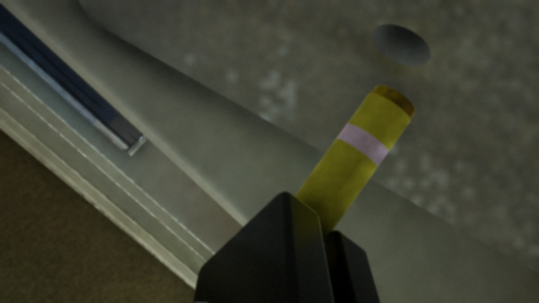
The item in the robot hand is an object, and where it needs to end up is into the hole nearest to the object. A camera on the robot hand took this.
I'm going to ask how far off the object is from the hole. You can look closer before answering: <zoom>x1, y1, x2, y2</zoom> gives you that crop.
<zoom>249, 0, 539, 290</zoom>
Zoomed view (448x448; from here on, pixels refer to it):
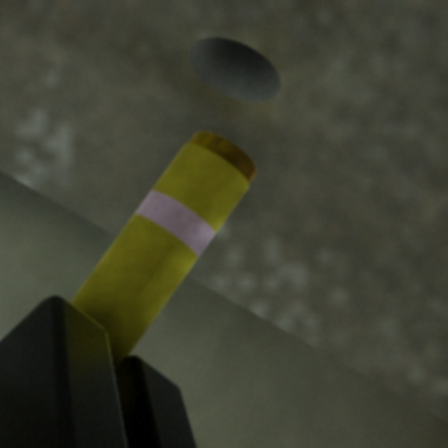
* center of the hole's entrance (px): (233, 71)
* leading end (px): (227, 150)
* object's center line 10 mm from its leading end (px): (172, 226)
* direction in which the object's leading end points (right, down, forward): [0.59, -0.81, 0.05]
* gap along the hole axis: 4 mm
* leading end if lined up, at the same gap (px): (214, 106)

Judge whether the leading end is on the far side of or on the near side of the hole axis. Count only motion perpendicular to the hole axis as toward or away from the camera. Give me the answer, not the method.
far side

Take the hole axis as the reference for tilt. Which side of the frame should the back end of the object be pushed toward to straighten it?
Right

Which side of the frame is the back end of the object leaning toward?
Left

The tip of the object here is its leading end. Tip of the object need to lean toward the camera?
No

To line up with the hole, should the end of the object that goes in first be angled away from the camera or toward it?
away
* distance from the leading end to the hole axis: 8 mm
